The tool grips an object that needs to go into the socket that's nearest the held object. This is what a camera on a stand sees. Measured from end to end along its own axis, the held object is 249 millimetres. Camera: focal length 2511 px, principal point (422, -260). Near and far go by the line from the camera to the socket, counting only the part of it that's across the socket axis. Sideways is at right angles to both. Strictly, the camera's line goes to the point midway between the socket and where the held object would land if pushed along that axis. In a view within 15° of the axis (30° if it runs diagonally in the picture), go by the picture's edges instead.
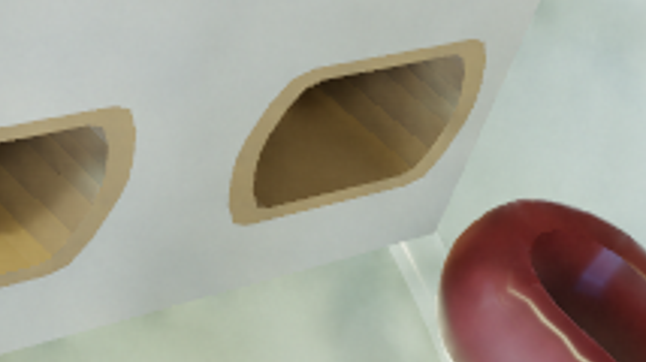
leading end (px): (471, 228)
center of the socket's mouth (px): (362, 130)
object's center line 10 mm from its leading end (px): (566, 322)
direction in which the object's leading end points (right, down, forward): [-0.68, -0.60, 0.42]
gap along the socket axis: 12.4 mm
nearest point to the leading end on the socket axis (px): (474, 226)
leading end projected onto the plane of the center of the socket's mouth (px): (358, 131)
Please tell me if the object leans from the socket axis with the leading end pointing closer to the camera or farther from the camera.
closer
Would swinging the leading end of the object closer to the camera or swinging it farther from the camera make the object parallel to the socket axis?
farther
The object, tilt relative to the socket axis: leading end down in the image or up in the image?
up
